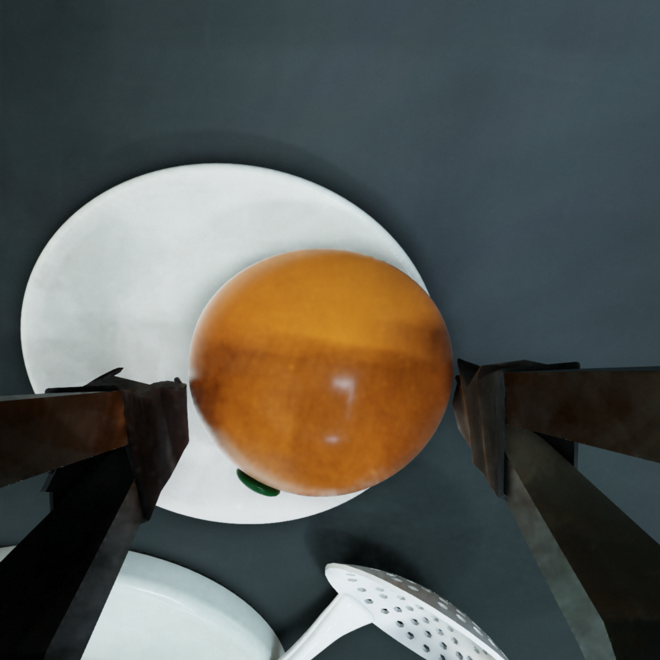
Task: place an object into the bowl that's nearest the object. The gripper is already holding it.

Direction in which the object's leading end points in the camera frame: [-0.03, -0.48, 0.88]
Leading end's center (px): [321, 368]
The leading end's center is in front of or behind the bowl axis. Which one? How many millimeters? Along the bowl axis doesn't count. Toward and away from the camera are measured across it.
In front, 9.8 mm
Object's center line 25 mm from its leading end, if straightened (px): [319, 442]
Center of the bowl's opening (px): [234, 371]
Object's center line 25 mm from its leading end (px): [322, 442]
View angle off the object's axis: 32.7°
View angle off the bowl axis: 34.5°
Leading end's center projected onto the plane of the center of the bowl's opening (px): [322, 348]
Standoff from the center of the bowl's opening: 8.6 mm
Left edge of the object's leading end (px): [190, 351]
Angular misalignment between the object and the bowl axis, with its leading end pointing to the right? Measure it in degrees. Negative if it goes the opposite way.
-1.0
